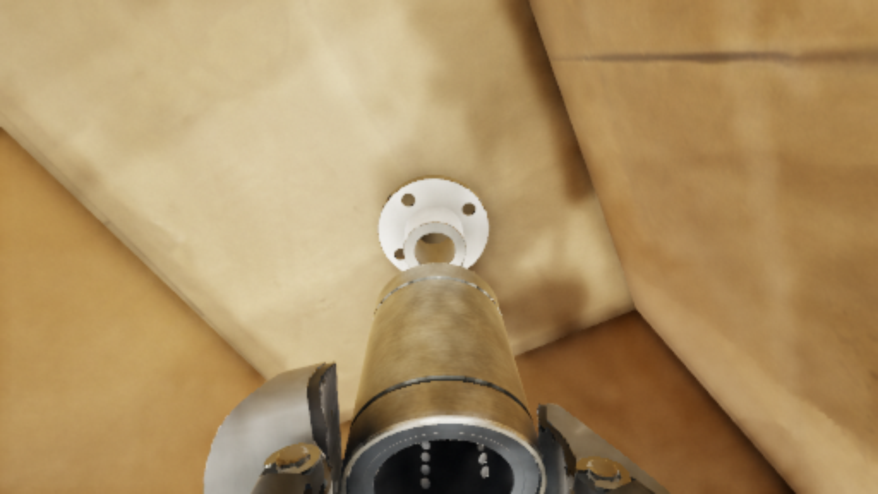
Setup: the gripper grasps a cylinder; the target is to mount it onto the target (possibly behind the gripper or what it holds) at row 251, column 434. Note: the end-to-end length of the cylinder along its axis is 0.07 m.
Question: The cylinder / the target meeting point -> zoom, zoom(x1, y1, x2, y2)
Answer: zoom(240, 74, 660, 494)
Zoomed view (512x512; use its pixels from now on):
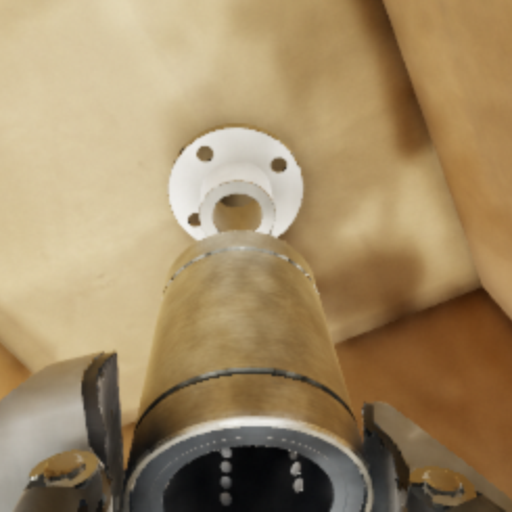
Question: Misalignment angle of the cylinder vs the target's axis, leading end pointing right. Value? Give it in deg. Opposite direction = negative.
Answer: 0
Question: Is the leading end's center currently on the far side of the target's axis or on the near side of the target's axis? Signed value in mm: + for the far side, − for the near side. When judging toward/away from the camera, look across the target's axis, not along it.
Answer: 17.8
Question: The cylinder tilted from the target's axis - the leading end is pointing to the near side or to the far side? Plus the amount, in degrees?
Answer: 0 degrees
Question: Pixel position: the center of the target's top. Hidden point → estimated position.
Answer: (237, 216)
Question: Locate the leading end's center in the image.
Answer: (239, 295)
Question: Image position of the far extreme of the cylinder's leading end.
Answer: (242, 352)
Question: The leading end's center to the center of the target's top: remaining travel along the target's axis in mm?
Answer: 23.8 mm
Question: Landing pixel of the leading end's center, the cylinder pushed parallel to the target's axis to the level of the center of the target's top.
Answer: (237, 257)
